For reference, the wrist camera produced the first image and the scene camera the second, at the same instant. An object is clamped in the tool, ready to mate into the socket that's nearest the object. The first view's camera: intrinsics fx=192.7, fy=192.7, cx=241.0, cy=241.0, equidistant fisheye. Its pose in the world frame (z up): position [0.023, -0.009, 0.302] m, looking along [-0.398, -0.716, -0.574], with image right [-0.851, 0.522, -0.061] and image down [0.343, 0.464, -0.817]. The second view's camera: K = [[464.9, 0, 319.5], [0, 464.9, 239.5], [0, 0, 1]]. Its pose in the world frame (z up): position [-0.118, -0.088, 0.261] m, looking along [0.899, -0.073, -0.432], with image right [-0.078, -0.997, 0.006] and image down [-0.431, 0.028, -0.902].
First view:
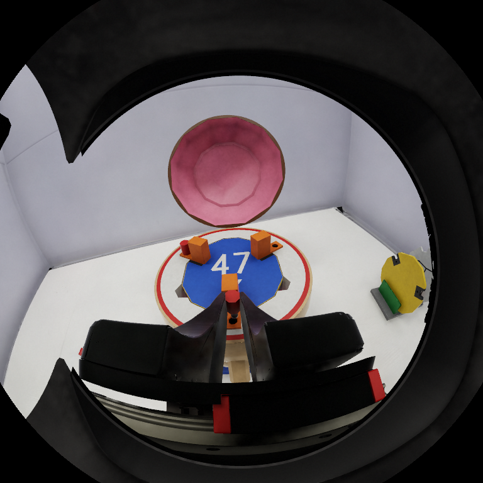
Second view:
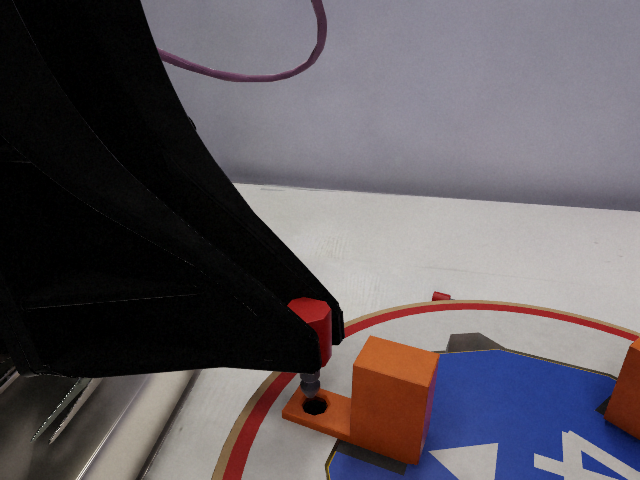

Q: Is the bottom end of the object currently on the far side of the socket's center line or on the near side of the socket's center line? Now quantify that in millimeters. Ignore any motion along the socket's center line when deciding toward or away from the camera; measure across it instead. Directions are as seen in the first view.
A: near side, 0.7 mm

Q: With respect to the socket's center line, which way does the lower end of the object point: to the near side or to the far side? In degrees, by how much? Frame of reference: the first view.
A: far side, 1°

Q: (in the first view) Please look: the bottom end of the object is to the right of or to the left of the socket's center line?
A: right
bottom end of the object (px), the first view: (234, 317)
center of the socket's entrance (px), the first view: (232, 320)
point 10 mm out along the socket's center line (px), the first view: (231, 314)
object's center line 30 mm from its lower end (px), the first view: (232, 297)
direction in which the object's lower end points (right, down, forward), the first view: [0.04, 0.81, 0.59]
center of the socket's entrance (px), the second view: (314, 403)
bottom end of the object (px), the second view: (310, 395)
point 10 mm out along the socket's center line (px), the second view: (314, 378)
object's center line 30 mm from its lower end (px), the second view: (307, 313)
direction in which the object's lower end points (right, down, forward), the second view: [0.02, 0.90, 0.44]
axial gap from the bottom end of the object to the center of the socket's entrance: 4.8 mm
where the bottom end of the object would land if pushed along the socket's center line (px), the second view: (310, 407)
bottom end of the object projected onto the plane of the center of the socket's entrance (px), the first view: (235, 320)

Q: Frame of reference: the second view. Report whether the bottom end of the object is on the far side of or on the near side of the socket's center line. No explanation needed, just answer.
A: near side

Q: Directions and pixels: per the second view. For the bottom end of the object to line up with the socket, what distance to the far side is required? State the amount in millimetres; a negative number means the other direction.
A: +1.8

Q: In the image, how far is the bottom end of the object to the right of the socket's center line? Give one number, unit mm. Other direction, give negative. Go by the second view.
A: -1.3

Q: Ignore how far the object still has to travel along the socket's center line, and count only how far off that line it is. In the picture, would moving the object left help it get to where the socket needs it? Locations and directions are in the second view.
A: No
